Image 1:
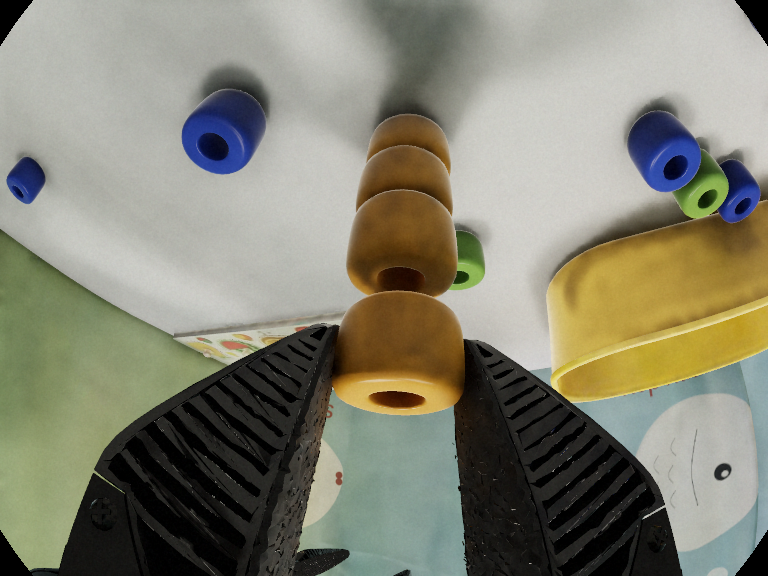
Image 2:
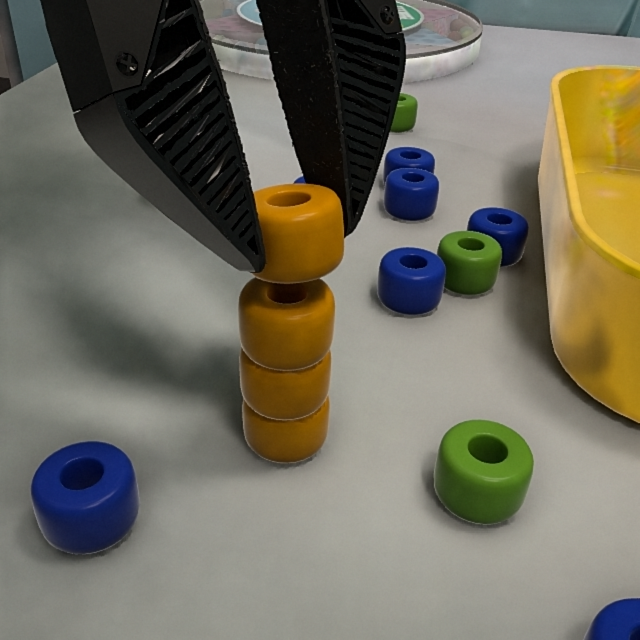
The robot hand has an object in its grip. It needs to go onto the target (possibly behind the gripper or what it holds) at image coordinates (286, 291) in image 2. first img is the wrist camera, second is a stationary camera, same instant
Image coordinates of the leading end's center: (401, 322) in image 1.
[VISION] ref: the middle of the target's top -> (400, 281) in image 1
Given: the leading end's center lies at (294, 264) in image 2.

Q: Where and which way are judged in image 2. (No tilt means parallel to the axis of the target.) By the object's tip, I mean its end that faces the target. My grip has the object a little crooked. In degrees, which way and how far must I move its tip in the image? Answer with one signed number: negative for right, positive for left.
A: 6°
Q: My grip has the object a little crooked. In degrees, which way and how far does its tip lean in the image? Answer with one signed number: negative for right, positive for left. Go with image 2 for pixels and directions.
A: -6°
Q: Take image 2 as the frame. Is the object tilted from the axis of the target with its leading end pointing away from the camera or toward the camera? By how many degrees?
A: toward, 6 degrees
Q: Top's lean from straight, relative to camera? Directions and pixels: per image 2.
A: 6° away from the camera.
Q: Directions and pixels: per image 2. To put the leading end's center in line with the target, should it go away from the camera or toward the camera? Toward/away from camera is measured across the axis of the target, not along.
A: away
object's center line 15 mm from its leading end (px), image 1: (398, 382)
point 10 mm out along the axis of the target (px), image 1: (398, 319)
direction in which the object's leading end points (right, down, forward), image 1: [0.08, -0.79, 0.61]
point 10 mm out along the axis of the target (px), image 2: (287, 261)
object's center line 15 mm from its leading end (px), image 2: (289, 212)
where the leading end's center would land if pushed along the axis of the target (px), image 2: (293, 293)
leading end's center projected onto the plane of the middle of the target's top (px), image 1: (403, 286)
